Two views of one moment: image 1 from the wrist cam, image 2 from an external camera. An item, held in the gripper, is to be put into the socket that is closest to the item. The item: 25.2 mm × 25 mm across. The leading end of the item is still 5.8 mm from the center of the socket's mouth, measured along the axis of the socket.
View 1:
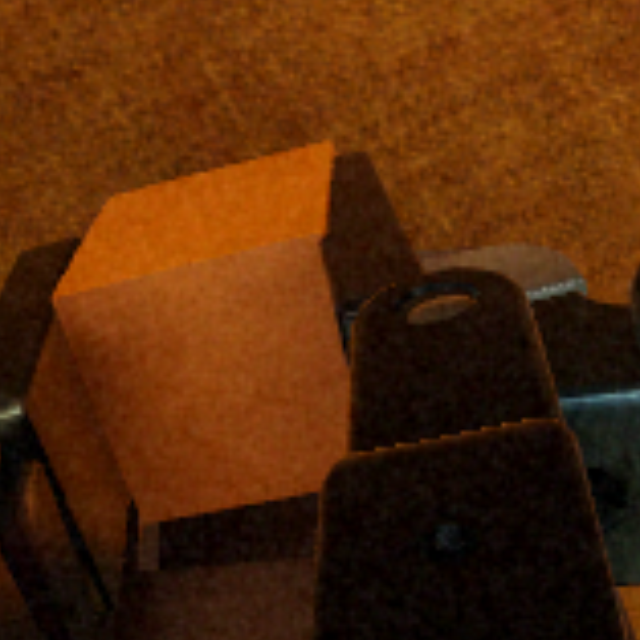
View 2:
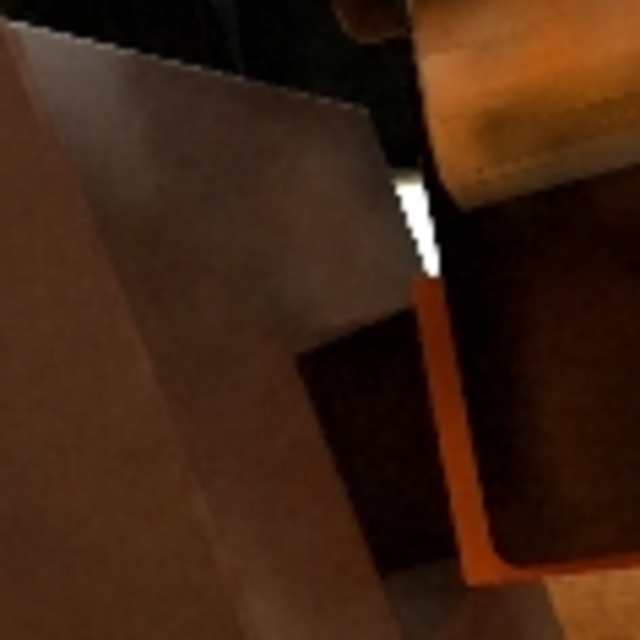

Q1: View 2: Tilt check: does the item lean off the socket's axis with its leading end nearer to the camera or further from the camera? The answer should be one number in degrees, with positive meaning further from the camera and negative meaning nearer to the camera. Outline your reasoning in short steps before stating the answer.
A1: If it were straight, the item would be seen about 68° from end-on
It's seen about 82° from end-on
Its rear end leans 82 - 68 = 14° further from the camera, so its leading end points nearer to the camera
Final answer: -14
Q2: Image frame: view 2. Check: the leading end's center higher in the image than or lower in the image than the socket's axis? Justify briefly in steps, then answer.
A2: Leading end at [459, 424], socket at [414, 458]
Gap along the axis ≈ 5.8 mm
Pushed straight in, it lands at [406, 441]
Its miss has a component of 18.4 px toward the top of the picture
Scale that way ≈ 10.15 px/mm
Offset = 18.4 / 10.15 = 1.8 mm
Final answer: higher
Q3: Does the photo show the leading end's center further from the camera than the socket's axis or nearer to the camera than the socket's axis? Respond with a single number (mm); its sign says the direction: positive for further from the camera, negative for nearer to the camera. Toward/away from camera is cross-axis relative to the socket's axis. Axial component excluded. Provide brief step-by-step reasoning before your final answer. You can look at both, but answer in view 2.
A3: View 2: leading end at [459, 424], socket at [414, 458]
View 1: leading end at [274, 431], socket at [273, 461]
Let g be the gap along the axis, d the offset away from view 2's camera, and s the offset downward in view 2
s ≈ -1.8 mm
In view 2 it looks 5.0 mm out along the axis: 0.9 g + 0.43 d + 0.01 s = 5.0
In view 1 it looks 0.3 mm across the axis (right is positive): -0.99 d + 0.11 s = 0.3
Solving: g = 5.8 mm, d = -0.5 mm
Final answer: -0.5
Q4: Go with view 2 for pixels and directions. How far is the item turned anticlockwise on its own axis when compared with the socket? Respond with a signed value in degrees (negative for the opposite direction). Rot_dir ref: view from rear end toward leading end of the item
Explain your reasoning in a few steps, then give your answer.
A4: Across its leading end, its midline runs from [435, 292] to [482, 554]
Matched to the socket, that would run from [433, 292] to [484, 551]
So it's rolled about 6° clockwise
Final answer: -6
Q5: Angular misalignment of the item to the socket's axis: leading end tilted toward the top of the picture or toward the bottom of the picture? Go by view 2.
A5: up
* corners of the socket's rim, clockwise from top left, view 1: [143, 389], [386, 368], [428, 546], [137, 572]
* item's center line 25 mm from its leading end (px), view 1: [202, 213]
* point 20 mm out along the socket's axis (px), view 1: [261, 309]
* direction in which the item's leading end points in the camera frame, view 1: [0.25, 0.85, 0.47]
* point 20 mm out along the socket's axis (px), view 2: [617, 395]
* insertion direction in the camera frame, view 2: [-0.80, 0.28, 0.54]
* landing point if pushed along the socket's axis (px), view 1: [277, 472]
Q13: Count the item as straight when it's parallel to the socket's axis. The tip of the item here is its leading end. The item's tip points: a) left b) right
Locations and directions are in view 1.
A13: b
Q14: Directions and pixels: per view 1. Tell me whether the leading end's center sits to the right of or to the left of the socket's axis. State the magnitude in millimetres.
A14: right, 0.3 mm
